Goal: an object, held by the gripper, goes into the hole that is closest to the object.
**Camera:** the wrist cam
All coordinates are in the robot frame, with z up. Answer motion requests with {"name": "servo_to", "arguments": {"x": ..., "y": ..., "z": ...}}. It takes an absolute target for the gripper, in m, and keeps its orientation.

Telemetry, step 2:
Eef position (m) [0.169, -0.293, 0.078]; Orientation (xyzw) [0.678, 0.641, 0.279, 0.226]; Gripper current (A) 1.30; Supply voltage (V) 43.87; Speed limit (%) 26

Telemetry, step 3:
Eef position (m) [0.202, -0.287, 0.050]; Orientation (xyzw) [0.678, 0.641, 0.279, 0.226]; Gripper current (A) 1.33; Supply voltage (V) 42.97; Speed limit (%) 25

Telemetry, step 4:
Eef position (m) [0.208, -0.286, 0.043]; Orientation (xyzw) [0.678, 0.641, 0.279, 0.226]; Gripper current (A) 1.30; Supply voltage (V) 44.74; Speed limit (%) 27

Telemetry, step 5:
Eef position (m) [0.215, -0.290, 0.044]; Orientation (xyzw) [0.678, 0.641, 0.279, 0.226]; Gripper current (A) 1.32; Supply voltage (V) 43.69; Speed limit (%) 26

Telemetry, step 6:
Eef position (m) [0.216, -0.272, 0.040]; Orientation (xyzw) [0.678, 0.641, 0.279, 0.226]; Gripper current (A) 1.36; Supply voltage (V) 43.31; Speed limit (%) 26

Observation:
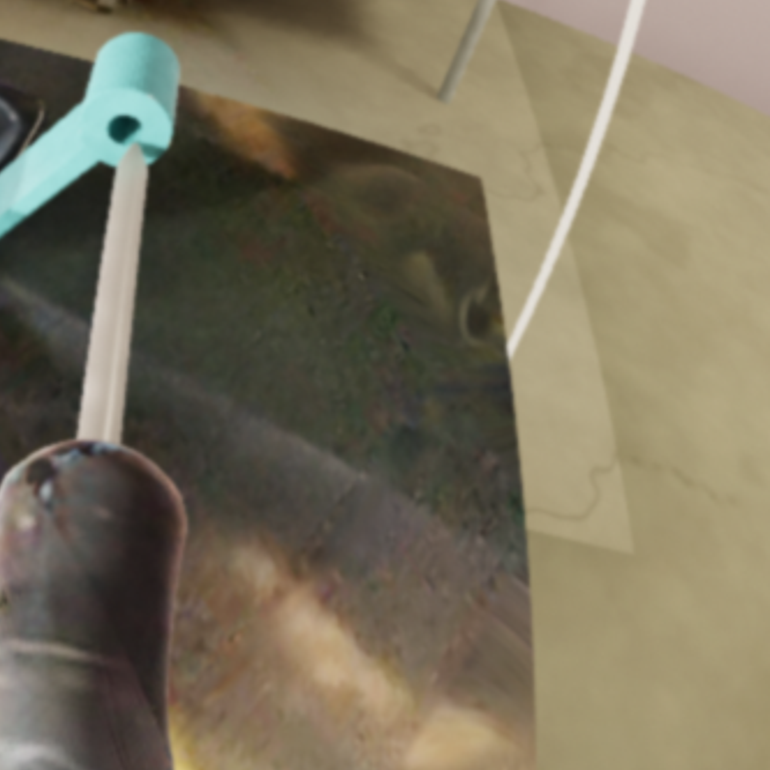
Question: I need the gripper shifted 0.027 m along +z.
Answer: {"name": "servo_to", "arguments": {"x": 0.216, "y": -0.272, "z": 0.067}}
